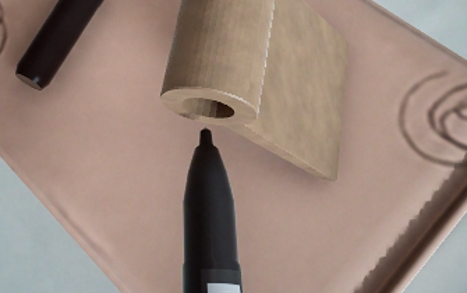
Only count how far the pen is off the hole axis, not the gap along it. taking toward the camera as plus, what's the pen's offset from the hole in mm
-7 mm
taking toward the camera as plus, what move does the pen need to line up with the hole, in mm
+7 mm
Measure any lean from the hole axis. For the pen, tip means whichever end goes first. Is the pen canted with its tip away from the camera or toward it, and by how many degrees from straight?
Tip away from the camera, 4°
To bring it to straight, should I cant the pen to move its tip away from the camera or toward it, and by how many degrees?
Tip toward the camera, 4°
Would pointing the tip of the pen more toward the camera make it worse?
No
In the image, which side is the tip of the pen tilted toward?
Left
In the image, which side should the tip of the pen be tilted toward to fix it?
Right
